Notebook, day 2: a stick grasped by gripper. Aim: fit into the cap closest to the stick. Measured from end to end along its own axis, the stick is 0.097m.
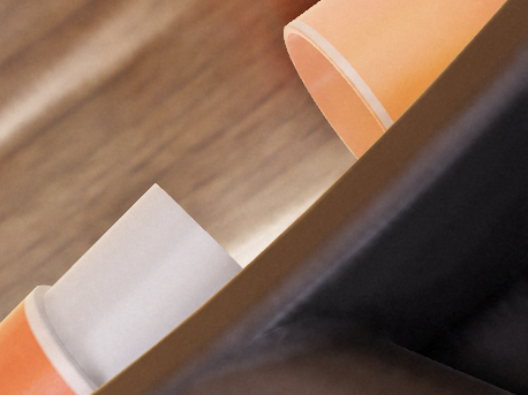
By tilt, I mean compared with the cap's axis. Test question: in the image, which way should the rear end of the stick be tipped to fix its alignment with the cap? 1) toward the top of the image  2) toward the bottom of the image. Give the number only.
1
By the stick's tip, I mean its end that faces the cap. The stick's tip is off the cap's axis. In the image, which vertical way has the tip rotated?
Up
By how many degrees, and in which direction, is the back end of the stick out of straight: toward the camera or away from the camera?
6°, toward the camera
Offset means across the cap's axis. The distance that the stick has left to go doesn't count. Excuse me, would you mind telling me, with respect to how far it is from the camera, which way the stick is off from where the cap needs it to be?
Too near the camera
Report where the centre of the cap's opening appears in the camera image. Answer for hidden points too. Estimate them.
(347, 119)
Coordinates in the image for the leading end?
(229, 256)
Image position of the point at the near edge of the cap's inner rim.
(363, 102)
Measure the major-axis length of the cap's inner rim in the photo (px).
208 px
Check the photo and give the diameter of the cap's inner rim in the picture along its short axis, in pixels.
39 px
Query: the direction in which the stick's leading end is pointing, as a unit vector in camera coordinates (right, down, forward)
[0.70, -0.71, -0.02]
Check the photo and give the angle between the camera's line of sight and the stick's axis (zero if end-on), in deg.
90°
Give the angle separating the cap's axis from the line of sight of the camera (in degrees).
80°
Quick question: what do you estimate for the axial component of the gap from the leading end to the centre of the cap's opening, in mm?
21 mm
